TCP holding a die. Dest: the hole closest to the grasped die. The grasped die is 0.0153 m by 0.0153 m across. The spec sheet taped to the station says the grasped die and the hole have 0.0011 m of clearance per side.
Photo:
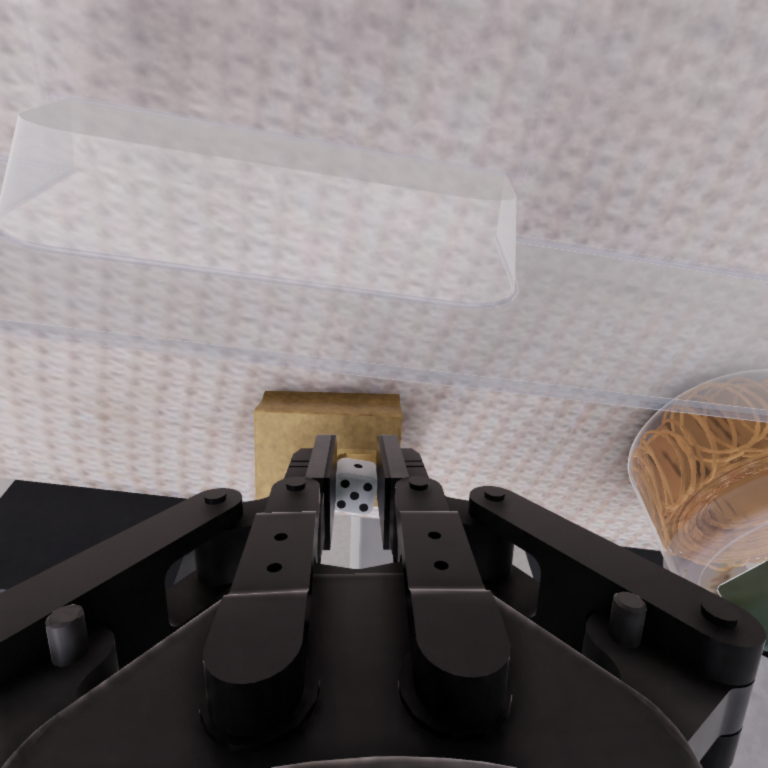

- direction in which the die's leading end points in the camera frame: [-0.06, -0.25, 0.97]
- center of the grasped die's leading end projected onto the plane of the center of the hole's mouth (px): (355, 461)
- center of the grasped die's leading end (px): (354, 476)
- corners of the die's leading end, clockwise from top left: (338, 455), (377, 461), (370, 496), (332, 490)
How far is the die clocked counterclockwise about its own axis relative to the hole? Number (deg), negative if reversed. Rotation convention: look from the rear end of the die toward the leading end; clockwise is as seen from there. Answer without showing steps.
-8
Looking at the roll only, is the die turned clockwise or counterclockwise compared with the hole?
clockwise
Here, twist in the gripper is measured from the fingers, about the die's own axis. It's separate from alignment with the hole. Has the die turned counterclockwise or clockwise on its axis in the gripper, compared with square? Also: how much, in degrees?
clockwise, 10°
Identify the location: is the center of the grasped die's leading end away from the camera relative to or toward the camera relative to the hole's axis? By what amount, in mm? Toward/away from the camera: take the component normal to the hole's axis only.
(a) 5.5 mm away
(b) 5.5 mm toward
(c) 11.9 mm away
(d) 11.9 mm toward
b
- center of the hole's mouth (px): (356, 473)
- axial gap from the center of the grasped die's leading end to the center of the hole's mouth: 13.7 mm
